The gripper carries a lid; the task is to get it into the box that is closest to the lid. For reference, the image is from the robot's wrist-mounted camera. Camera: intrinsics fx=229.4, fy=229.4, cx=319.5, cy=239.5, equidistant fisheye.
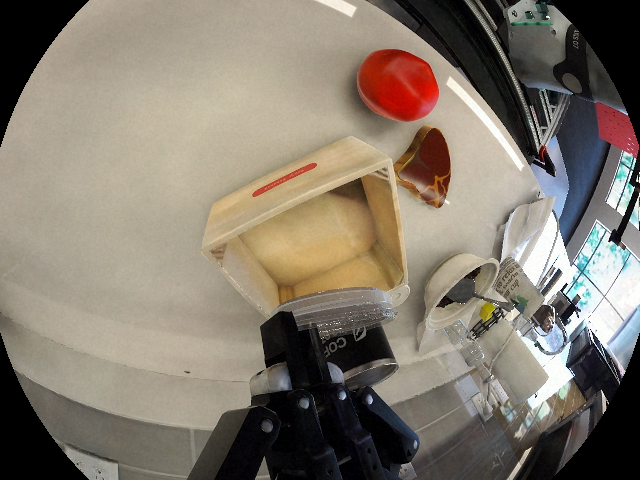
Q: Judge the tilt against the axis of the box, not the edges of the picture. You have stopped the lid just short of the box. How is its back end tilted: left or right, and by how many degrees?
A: Left, 11°
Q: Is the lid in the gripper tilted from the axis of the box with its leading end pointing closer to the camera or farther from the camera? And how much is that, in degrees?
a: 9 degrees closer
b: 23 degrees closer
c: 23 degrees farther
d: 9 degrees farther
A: b
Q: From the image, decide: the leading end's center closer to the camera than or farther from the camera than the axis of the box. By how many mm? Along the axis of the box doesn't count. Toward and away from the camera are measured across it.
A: 7 mm closer
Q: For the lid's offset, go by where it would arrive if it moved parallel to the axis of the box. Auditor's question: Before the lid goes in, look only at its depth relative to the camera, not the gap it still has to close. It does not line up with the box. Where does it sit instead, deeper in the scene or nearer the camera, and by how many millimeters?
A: Nearer the camera, 7 mm
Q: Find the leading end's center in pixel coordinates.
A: (329,304)
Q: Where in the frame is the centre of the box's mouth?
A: (327,271)
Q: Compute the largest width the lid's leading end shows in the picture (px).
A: 108
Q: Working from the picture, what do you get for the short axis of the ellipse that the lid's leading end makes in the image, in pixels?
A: 24
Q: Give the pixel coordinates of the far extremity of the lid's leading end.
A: (337,312)
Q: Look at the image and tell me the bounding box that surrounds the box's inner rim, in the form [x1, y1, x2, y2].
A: [208, 165, 404, 335]
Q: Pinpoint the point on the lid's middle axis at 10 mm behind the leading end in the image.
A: (332,319)
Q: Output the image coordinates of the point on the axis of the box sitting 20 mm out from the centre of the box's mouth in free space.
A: (335,290)
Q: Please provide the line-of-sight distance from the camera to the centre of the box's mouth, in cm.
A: 17.4 cm
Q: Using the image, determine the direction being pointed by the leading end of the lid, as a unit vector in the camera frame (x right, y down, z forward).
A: [-0.15, -0.86, 0.48]
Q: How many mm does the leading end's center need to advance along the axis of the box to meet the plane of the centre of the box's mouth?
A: 34 mm
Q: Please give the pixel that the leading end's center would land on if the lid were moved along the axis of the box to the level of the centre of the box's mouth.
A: (316,269)
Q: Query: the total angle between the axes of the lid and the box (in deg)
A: 25
